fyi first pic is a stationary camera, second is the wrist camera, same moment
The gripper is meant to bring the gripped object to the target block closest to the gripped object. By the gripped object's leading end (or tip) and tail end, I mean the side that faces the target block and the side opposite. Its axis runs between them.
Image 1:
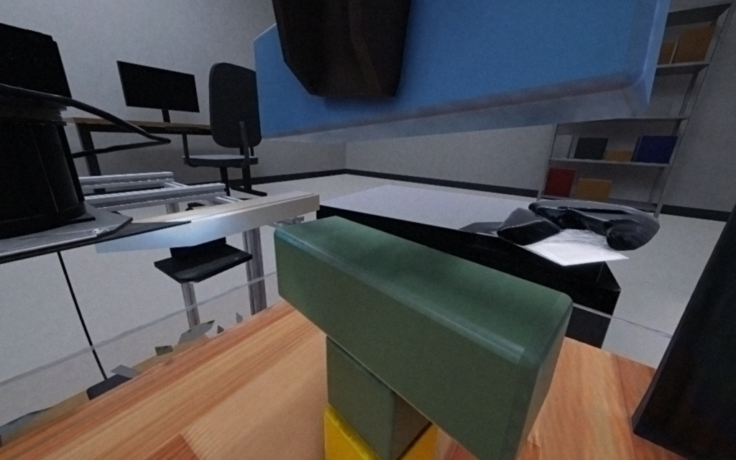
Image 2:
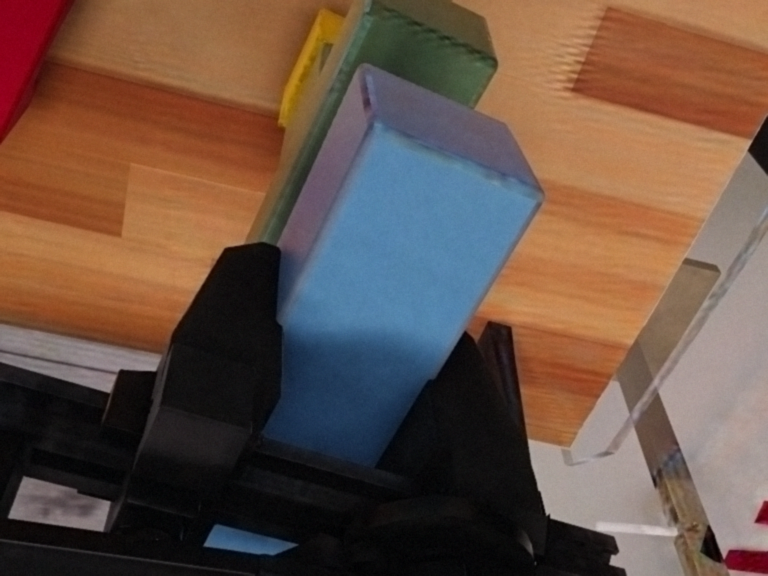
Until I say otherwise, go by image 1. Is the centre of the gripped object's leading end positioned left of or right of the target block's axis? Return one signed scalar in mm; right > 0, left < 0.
0
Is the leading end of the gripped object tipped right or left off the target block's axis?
right
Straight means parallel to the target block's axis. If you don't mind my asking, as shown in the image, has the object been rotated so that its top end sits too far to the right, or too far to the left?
Its top end sits 3° too far to the left.
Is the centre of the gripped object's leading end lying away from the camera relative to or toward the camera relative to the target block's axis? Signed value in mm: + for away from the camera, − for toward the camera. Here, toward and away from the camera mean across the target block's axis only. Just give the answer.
-2
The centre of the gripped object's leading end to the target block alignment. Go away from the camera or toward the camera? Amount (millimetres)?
away, 2 mm
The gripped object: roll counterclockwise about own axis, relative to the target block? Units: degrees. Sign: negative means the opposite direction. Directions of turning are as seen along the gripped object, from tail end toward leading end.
0
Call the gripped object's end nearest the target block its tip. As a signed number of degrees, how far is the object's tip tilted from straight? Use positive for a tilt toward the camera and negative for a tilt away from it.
+5°
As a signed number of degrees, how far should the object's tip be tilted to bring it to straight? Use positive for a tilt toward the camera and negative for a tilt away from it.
-5°
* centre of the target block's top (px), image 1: x=388, y=252
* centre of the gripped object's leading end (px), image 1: x=394, y=131
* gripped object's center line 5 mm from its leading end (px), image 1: x=395, y=110
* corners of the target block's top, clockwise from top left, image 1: x=270, y=227, x=336, y=214, x=576, y=293, x=536, y=362
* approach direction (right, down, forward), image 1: [-0.03, 0.95, 0.31]
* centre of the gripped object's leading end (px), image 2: x=334, y=294
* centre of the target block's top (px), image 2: x=348, y=205
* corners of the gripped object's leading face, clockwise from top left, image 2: x=360, y=57, x=511, y=123, x=315, y=470, x=189, y=435
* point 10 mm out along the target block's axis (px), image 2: x=347, y=228
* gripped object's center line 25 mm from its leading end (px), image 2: x=339, y=373
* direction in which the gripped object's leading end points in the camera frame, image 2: [-0.08, -0.53, 0.84]
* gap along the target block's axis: 33 mm
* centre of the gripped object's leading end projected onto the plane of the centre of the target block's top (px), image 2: x=339, y=206
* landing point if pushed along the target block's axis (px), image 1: x=387, y=255
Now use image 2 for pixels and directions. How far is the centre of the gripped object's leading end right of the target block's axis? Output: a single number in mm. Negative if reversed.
-2
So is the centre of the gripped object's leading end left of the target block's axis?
yes
